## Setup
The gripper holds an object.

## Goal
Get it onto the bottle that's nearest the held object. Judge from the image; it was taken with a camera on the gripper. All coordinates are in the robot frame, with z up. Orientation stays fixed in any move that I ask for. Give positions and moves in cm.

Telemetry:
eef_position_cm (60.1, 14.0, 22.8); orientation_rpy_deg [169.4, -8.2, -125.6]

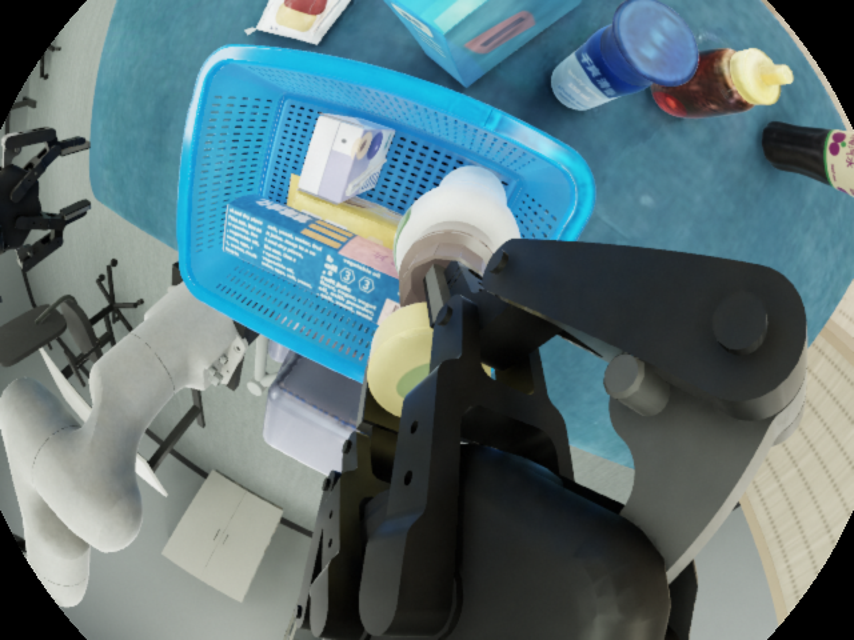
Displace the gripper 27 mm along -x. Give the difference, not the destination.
(-2.7, 0.0, 0.0)

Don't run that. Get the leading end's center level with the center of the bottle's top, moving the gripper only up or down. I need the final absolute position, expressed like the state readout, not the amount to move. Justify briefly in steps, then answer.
Now at (60.1, 14.0, 22.8)
Move by (0.0, 0.0, -1.1)
x: 60.1 + 0.0 = 60.1
y: 14.0 + 0.0 = 14.0
z: 22.8 - 1.1 = 21.7
Answer: (60.1, 14.0, 21.7)
